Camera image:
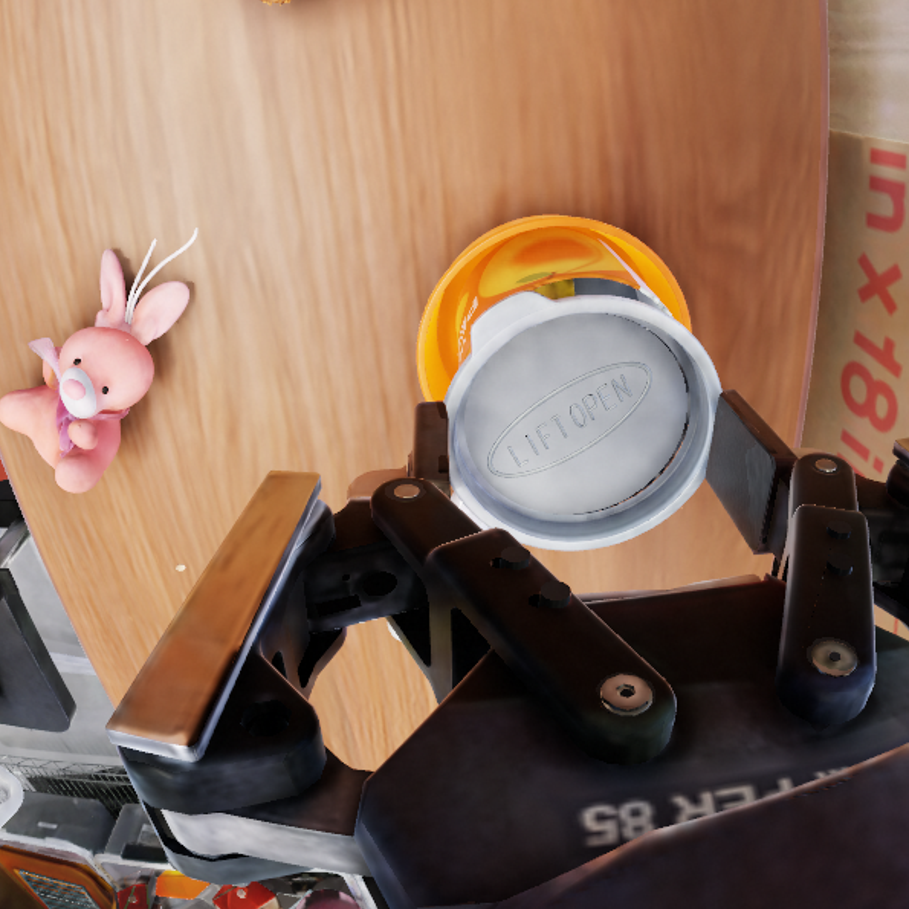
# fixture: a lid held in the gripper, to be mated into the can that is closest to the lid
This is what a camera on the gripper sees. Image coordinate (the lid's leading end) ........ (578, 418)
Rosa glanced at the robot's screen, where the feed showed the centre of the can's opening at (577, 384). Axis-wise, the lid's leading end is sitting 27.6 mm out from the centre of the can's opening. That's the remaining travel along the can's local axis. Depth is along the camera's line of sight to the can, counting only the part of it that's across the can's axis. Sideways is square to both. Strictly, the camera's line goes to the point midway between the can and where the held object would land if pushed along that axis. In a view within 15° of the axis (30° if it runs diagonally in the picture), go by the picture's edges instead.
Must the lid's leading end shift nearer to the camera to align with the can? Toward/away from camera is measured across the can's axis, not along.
no
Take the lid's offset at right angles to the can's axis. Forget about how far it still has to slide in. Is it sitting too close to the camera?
Yes
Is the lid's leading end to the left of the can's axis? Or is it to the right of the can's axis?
left
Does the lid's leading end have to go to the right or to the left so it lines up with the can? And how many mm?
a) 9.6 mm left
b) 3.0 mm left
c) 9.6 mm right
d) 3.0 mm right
d
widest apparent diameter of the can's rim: 223 px
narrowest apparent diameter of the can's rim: 197 px
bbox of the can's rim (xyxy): [467, 277, 684, 480]
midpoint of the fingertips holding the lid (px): (577, 419)
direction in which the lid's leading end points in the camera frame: [-0.01, -0.42, 0.91]
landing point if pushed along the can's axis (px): (560, 371)
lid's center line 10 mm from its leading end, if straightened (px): (586, 438)
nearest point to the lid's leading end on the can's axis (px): (598, 433)
